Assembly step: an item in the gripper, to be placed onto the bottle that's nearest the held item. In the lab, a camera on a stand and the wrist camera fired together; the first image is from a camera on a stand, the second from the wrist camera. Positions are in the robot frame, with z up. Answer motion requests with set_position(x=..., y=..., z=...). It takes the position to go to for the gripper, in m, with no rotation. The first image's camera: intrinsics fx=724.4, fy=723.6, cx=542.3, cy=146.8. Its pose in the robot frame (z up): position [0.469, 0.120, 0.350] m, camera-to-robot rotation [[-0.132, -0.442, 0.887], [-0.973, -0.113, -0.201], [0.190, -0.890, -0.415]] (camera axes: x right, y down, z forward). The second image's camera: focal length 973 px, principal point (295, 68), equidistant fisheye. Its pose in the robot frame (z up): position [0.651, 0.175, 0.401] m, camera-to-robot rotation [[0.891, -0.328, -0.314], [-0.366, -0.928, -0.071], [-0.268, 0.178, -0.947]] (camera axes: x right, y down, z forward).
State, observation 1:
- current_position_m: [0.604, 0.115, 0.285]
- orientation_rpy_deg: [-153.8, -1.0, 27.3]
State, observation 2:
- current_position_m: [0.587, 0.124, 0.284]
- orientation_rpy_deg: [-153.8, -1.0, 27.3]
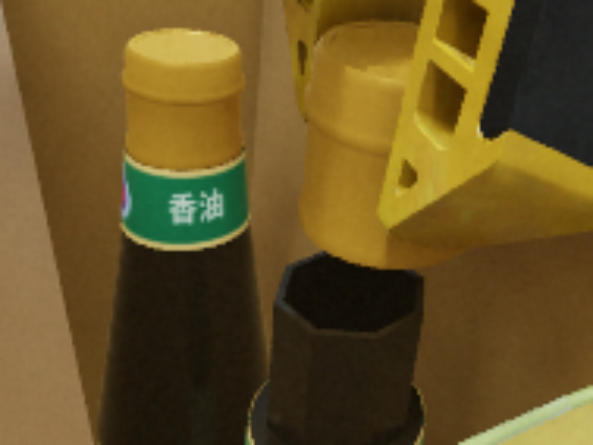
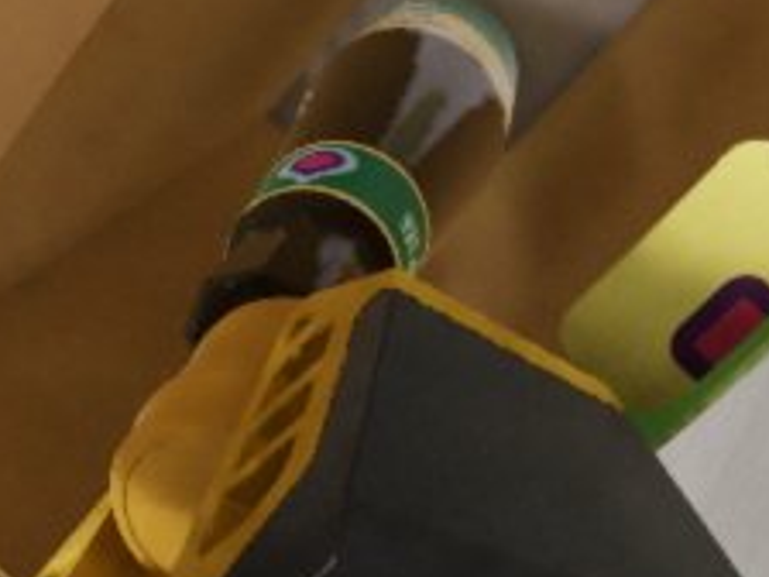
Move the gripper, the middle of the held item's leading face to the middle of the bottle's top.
set_position(x=0.579, y=0.129, z=0.272)
